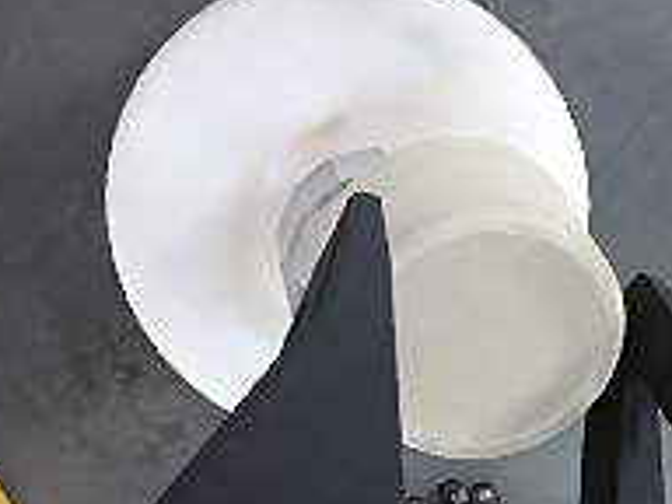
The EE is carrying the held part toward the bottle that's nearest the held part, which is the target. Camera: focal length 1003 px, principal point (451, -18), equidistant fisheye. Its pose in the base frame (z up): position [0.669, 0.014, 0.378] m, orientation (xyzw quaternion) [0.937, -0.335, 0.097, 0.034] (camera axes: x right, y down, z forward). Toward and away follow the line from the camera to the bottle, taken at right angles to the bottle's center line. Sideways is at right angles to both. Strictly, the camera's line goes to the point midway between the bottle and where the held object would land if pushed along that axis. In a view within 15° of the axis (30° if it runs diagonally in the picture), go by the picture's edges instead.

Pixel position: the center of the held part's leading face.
(453, 264)

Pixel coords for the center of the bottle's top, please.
(388, 273)

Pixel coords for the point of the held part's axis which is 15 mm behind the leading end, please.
(471, 309)

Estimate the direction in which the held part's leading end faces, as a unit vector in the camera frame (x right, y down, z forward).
[-0.16, -0.14, 0.98]

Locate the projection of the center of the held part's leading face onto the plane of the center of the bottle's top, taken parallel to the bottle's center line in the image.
(444, 253)

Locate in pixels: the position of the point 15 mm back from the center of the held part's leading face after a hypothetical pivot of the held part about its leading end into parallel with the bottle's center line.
(476, 294)

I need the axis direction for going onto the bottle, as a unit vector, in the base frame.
[0.00, 0.00, -1.00]

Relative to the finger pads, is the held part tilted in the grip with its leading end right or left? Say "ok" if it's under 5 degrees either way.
ok

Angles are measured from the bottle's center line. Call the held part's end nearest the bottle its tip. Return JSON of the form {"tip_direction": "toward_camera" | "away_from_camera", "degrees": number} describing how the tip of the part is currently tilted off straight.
{"tip_direction": "toward_camera", "degrees": 6}

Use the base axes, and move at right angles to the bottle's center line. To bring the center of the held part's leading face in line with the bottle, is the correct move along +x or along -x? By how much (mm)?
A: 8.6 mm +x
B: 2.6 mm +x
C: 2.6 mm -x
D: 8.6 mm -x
D

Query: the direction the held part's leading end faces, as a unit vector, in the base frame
[0.12, 0.08, -0.99]

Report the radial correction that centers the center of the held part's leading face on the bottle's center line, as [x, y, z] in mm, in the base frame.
[-8.6, 3.4, 0.0]
